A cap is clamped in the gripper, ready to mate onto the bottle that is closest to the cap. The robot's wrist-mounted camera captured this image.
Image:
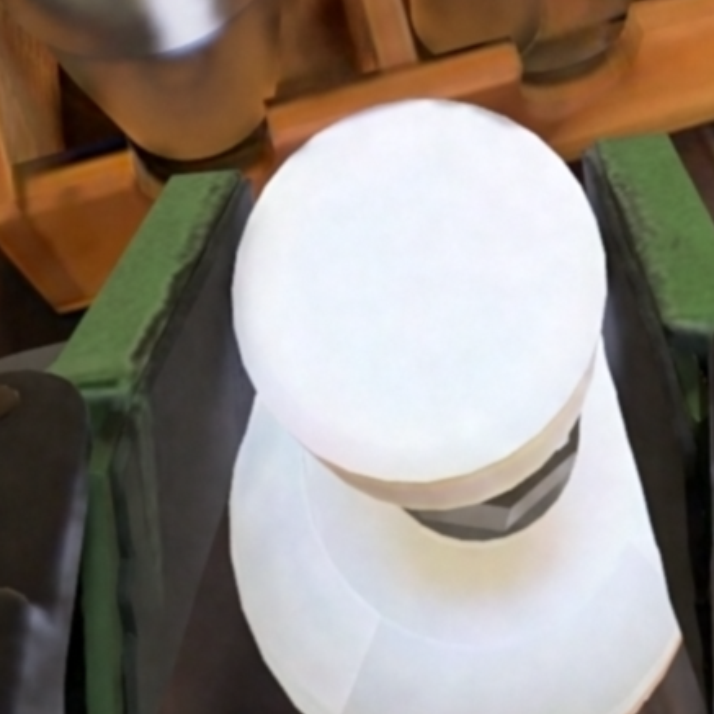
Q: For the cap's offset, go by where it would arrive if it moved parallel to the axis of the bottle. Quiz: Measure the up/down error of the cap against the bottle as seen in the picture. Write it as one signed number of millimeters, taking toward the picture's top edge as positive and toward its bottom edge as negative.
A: -1.6 mm
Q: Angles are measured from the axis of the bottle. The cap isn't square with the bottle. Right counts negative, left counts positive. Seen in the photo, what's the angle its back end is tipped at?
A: 4.5°
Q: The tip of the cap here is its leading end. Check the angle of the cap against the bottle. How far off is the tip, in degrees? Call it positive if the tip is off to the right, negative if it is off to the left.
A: +4.5°
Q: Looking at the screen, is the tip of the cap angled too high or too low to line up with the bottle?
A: Too high
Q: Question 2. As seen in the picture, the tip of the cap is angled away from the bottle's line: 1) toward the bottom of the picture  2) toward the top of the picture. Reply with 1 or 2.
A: 2
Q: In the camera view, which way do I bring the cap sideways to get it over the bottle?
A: To the right
